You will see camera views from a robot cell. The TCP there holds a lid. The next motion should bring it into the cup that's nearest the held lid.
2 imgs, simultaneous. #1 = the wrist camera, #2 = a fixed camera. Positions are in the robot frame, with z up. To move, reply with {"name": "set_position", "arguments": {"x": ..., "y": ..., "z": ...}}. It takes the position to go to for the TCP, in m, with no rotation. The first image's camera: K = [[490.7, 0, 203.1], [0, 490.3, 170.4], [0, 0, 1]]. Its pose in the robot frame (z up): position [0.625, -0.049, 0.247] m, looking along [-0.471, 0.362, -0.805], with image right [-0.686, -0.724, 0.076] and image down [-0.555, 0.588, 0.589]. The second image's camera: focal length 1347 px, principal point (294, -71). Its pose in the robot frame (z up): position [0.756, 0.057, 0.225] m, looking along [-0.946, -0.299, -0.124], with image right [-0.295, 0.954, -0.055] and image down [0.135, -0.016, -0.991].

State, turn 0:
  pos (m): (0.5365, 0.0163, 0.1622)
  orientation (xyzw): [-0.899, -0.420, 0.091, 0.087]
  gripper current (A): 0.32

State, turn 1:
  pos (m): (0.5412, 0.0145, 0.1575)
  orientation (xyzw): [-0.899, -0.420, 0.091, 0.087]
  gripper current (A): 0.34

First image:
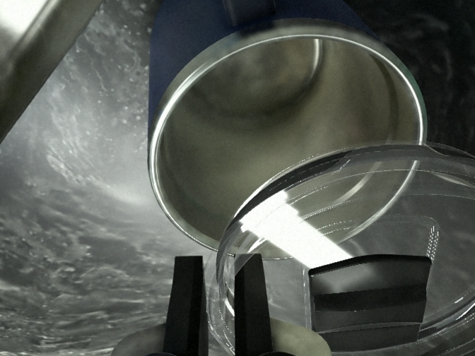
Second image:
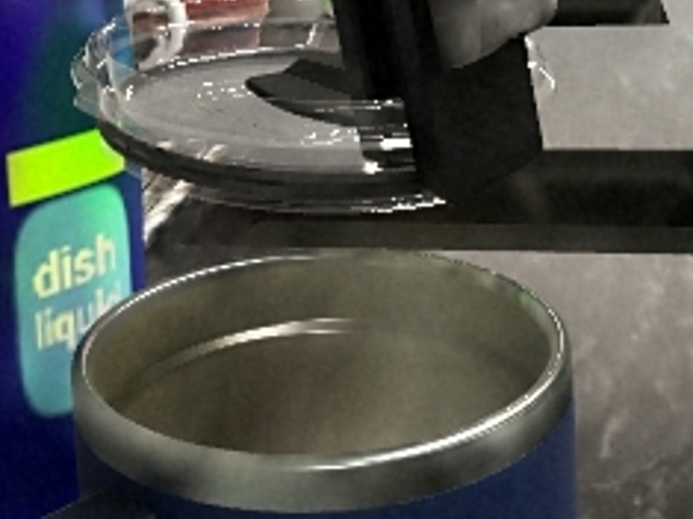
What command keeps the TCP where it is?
{"name": "set_position", "arguments": {"x": 0.5412, "y": 0.0145, "z": 0.1575}}
